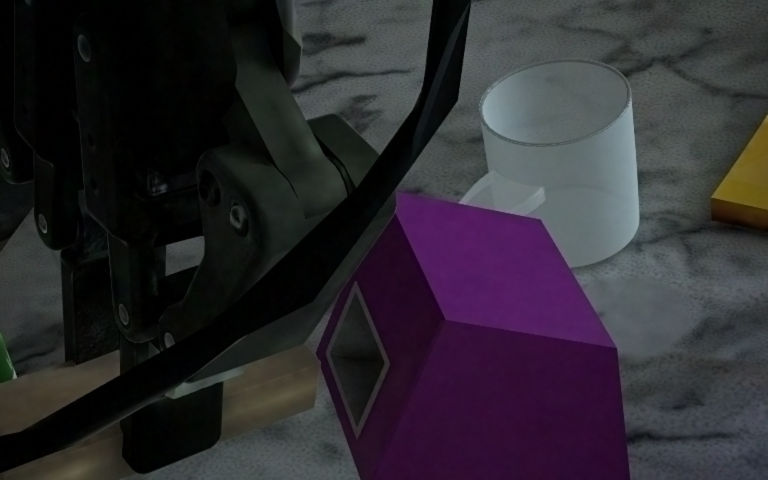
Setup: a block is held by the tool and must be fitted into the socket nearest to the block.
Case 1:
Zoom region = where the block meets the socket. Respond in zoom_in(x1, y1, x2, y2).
zoom_in(180, 220, 430, 470)
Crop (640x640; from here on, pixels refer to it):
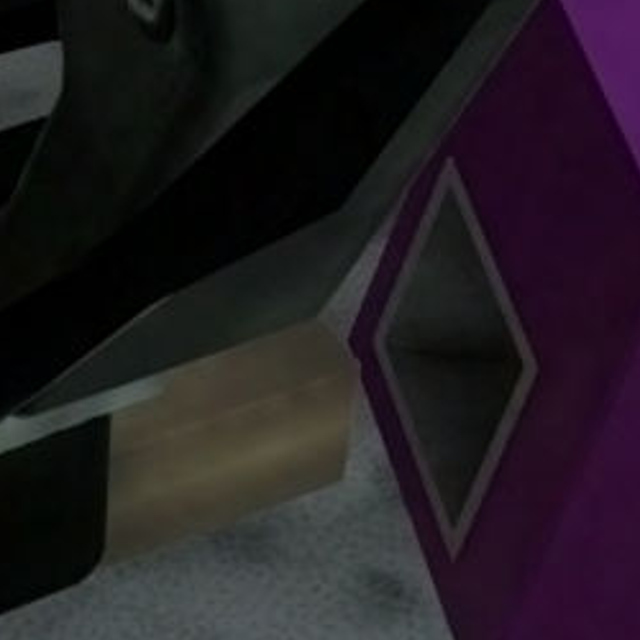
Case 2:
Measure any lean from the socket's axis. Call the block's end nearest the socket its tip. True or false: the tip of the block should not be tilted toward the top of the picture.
True
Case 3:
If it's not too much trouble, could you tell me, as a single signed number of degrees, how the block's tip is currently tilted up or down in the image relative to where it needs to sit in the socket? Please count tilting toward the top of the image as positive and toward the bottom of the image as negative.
+25°
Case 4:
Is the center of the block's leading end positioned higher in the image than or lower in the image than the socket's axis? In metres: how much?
lower, 0.0006 m
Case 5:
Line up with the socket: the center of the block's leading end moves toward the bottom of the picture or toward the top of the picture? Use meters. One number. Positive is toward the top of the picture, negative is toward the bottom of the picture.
0.0006
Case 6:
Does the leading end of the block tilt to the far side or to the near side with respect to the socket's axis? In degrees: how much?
far side, 7°
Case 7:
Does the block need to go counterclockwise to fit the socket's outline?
Yes
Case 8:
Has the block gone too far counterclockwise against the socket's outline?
No
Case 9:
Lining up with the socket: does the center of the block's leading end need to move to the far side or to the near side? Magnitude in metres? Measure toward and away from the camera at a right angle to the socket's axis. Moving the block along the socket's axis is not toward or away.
far side, 0.0005 m
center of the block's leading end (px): (284, 335)
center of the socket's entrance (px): (451, 354)
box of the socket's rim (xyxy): [383, 182, 524, 532]
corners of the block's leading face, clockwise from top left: (224, 191), (364, 364), (346, 481), (210, 308)
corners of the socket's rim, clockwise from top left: (449, 182), (524, 366), (452, 532), (383, 342)
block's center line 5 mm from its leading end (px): (236, 352)
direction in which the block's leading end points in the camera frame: [0.83, -0.27, 0.48]
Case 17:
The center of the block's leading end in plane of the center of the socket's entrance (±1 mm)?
no
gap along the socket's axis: 0.0163 m
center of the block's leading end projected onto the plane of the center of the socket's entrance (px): (452, 360)
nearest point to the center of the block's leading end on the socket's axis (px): (284, 328)
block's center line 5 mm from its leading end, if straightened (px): (232, 327)
